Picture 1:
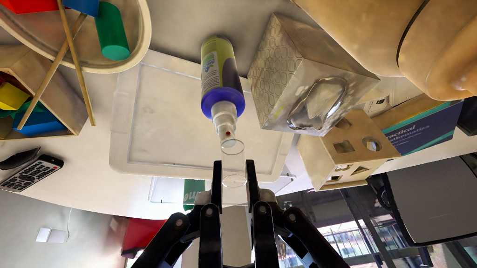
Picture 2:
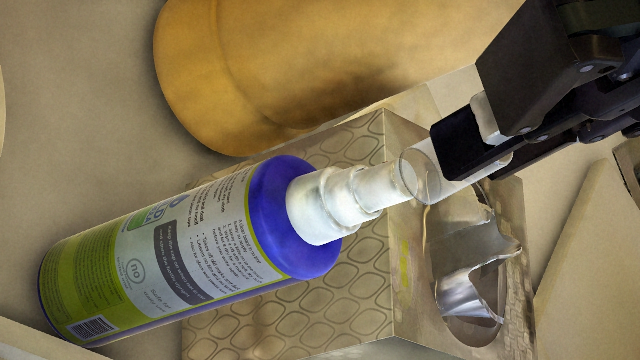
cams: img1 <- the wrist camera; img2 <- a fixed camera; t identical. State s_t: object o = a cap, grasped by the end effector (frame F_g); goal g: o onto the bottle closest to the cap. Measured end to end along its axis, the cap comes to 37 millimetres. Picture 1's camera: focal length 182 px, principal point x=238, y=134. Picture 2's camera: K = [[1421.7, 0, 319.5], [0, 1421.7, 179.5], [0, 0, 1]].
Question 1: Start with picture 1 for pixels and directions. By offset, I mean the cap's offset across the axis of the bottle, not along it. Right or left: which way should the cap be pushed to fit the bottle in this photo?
It should be pushed to the left.
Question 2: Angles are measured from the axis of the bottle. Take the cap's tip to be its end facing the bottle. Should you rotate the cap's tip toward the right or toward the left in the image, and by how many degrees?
Toward the left, 3°
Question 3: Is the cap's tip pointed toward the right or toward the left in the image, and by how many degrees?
Toward the right, 3°
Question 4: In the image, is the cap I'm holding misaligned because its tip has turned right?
Yes
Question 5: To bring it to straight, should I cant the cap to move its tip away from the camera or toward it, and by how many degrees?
Tip toward the camera, 6°
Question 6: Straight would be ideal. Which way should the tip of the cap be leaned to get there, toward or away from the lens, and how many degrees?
Toward the lens, 6°
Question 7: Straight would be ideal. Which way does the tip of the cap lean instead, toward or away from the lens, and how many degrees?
Away from the lens, 6°
